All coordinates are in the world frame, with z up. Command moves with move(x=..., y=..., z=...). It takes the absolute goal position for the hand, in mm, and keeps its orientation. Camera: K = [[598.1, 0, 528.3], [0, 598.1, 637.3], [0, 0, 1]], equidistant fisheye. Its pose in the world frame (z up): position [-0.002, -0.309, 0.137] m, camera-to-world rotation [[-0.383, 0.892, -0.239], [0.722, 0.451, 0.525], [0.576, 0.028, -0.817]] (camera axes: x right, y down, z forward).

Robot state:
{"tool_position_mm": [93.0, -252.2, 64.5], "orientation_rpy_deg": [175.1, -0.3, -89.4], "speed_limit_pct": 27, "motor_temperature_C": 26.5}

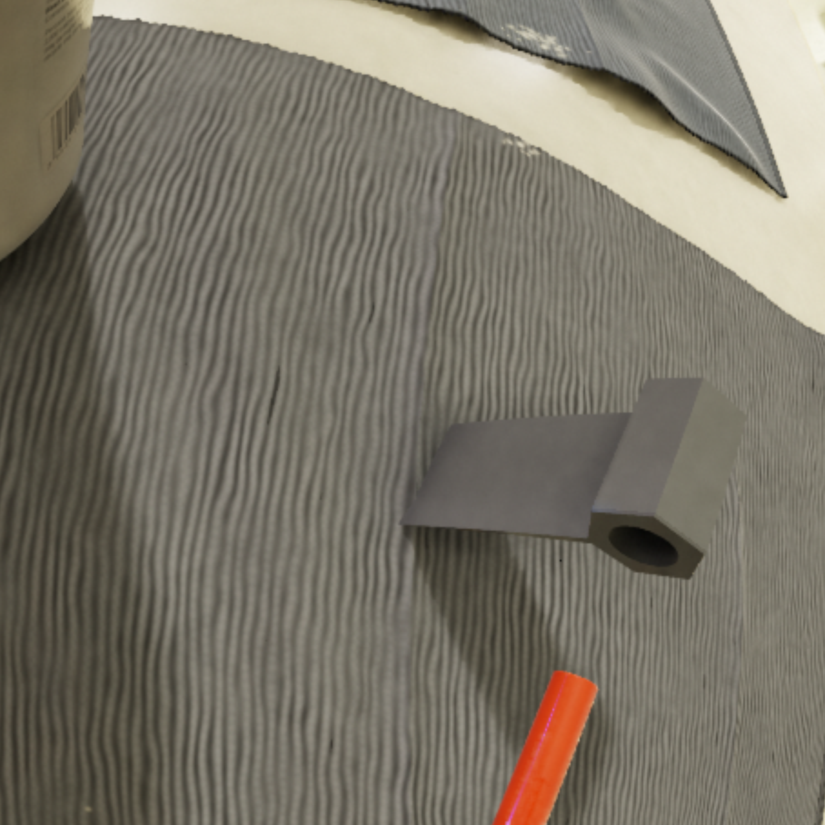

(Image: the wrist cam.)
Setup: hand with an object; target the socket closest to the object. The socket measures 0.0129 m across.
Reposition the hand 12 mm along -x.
move(x=81.0, y=-252.2, z=64.5)
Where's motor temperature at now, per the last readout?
26.5 C
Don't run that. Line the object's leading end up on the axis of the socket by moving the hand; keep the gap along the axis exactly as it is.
move(x=93.0, y=-248.0, z=63.0)
